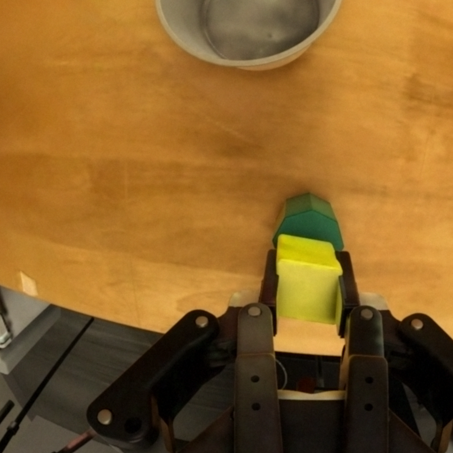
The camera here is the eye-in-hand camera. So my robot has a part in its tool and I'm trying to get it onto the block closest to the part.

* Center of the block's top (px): (308, 244)
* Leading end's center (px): (304, 263)
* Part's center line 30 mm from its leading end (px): (308, 290)
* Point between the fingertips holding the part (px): (307, 265)
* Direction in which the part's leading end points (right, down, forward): [0.03, -0.27, 0.96]
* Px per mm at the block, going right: 1.8
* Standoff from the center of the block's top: 8.5 mm
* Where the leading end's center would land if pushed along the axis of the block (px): (304, 256)
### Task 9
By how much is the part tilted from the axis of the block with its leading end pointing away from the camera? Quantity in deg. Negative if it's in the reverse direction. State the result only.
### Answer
4
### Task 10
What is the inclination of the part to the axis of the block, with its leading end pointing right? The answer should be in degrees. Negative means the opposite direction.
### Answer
-1
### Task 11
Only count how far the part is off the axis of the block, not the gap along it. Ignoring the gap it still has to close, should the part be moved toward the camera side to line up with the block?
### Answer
Yes
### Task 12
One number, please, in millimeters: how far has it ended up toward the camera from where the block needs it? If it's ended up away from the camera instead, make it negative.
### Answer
-7.2 mm
